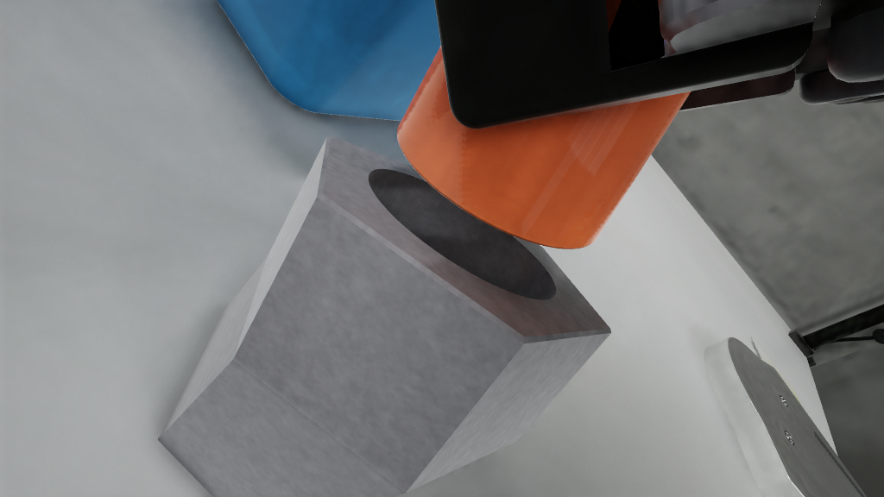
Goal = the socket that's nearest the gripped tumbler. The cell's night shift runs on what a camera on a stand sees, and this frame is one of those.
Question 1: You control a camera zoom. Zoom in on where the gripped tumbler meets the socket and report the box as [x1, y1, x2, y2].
[320, 10, 660, 350]
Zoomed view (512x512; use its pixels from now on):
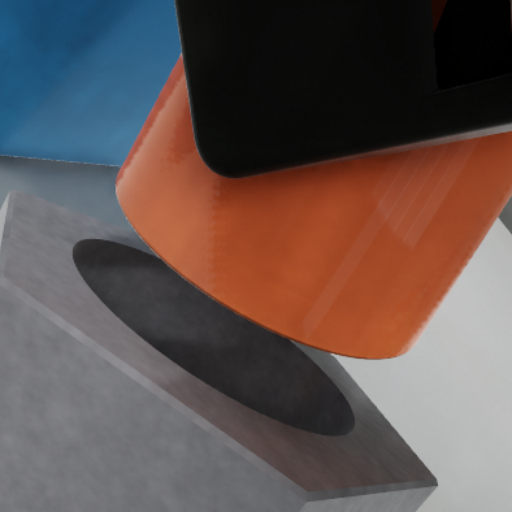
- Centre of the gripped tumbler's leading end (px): (271, 249)
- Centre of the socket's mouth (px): (218, 328)
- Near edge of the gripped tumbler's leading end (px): (231, 313)
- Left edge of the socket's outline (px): (83, 239)
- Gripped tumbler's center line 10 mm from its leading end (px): (312, 176)
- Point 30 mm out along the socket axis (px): (358, 116)
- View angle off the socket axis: 76 deg
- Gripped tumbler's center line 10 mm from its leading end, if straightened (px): (318, 177)
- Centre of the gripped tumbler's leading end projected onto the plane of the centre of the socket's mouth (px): (218, 328)

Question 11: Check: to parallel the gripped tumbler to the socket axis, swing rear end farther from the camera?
Yes

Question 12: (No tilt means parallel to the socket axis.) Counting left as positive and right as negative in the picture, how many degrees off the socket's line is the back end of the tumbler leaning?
3°
